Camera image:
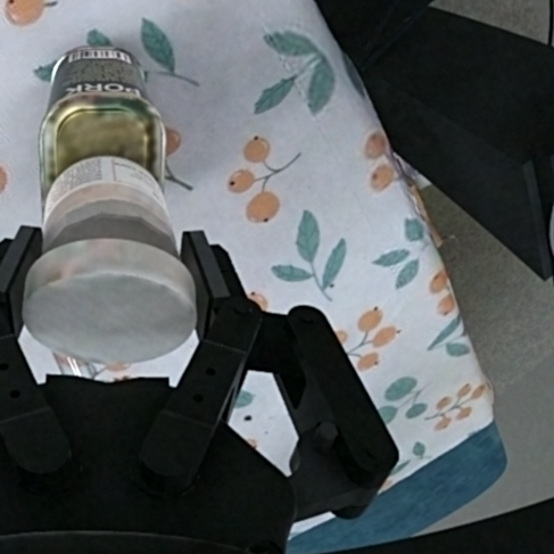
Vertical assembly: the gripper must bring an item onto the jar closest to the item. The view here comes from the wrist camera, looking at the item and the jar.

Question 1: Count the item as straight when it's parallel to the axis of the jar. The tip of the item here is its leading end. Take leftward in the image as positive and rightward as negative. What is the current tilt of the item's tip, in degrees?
-5.6°
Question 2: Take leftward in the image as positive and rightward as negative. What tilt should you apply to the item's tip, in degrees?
5.6°
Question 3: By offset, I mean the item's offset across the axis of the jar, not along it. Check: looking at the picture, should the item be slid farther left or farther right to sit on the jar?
Farther right
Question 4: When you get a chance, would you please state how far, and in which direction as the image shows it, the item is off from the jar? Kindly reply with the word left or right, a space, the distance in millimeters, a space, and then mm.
left 0.8 mm
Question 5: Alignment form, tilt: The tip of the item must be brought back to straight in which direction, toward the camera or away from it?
The tip must be brought back 18.8° away from the camera.
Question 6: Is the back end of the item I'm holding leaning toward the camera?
No.
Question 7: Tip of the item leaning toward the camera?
Yes
